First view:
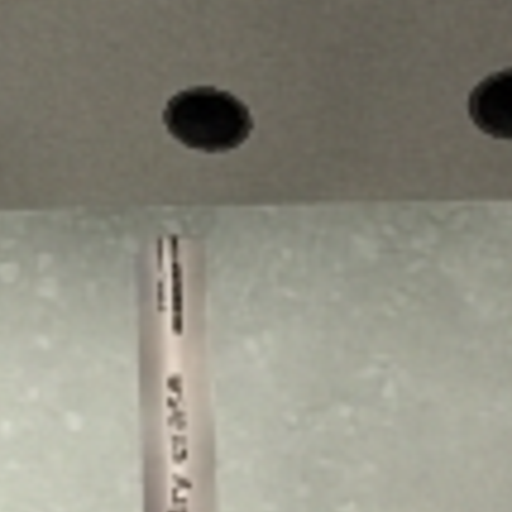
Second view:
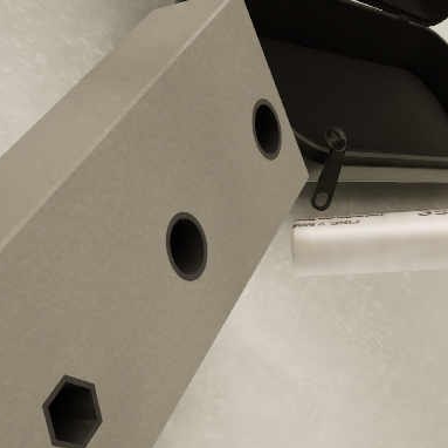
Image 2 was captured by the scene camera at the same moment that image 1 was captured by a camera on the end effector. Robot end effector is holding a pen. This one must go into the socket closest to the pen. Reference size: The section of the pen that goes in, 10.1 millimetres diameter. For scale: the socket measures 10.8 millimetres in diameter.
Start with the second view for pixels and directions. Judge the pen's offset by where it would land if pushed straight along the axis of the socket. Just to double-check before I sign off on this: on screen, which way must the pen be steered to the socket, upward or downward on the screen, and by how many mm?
Upward, 2 mm
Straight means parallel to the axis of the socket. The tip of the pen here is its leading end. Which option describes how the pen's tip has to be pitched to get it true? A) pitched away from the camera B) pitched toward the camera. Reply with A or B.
A
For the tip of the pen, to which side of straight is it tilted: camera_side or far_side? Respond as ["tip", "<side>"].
["tip", "camera_side"]
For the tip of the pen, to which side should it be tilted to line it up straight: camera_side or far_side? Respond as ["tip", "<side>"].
["tip", "far_side"]
